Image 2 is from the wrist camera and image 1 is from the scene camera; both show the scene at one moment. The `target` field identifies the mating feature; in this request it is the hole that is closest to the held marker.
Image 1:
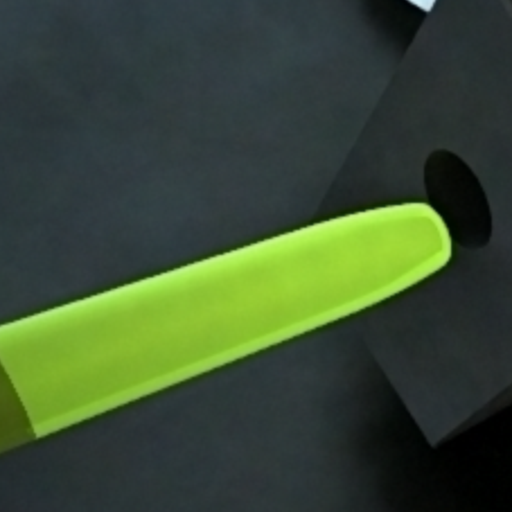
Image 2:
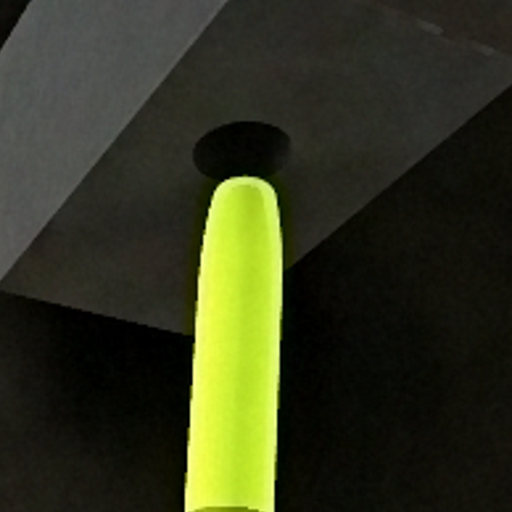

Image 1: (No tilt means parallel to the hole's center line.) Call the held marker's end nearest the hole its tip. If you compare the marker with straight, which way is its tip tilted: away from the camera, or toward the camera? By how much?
Toward the camera, 4 degrees
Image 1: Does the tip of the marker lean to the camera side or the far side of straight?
It leans to the camera side, by 4°.
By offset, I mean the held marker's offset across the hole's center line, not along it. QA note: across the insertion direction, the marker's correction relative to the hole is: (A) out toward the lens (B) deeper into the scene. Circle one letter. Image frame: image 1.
A
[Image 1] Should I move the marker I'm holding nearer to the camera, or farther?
I should move it nearer.
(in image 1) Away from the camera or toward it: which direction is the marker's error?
Away from the camera.
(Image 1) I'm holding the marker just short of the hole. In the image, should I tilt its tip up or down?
Up
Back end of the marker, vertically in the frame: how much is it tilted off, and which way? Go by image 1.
2°, up
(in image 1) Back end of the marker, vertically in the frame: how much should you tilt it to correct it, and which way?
2°, down
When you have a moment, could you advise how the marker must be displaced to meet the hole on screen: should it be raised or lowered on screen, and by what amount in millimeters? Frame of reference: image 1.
Raised, 3 mm
